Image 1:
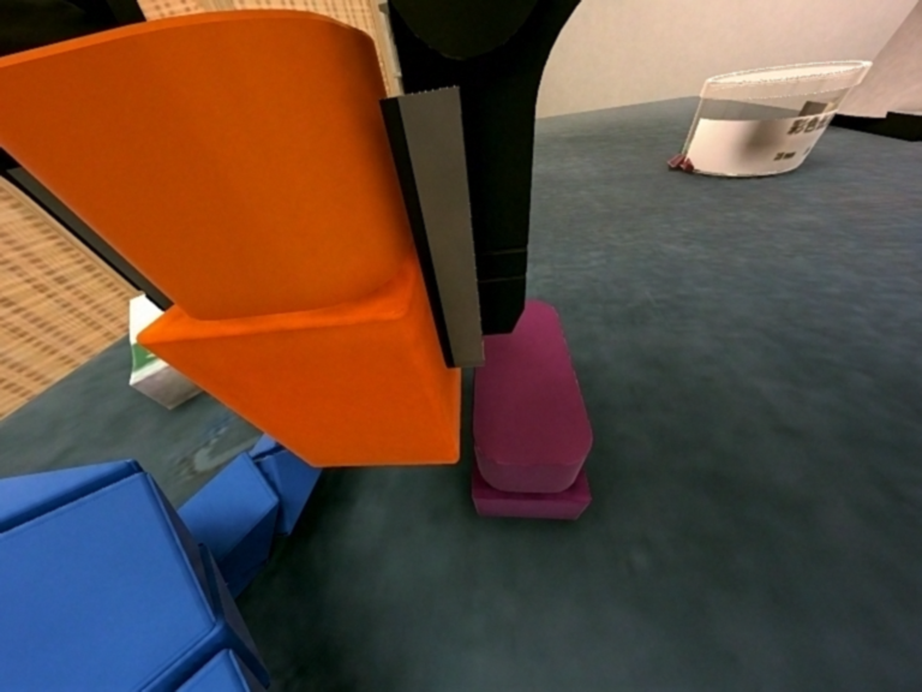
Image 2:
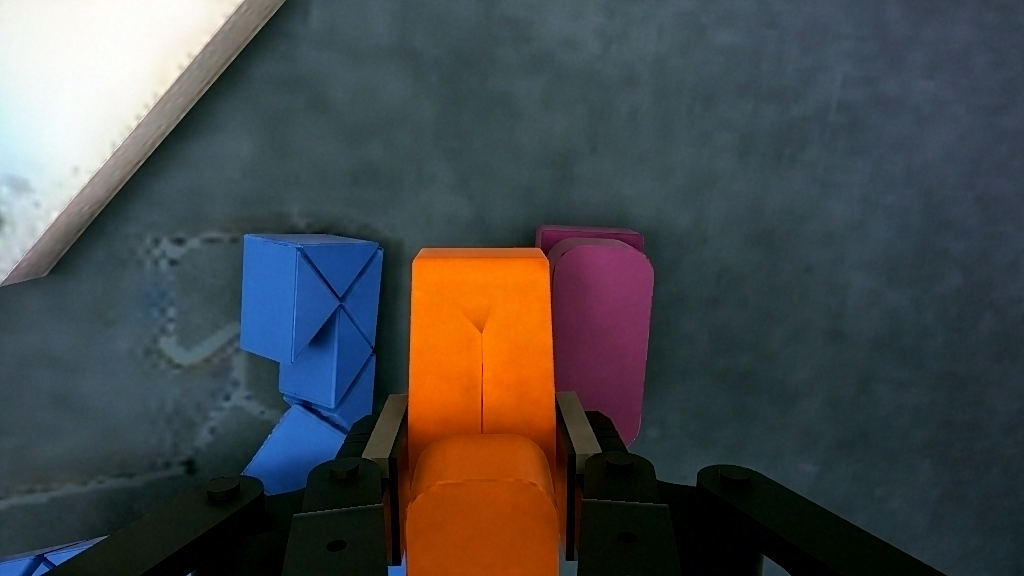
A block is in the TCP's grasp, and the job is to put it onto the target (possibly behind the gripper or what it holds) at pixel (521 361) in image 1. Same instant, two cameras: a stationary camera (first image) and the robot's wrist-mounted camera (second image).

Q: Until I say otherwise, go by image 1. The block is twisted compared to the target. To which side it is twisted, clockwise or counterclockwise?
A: Counterclockwise
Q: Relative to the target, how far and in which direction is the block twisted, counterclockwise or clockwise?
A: It's twisted 3° counterclockwise.
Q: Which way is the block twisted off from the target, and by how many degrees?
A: Counterclockwise, 3°
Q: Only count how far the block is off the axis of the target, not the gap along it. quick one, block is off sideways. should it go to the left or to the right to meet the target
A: to the right
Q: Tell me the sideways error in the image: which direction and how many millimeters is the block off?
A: Left, 32.2 mm
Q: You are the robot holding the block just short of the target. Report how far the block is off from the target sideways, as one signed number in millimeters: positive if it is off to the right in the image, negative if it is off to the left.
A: -32.2 mm
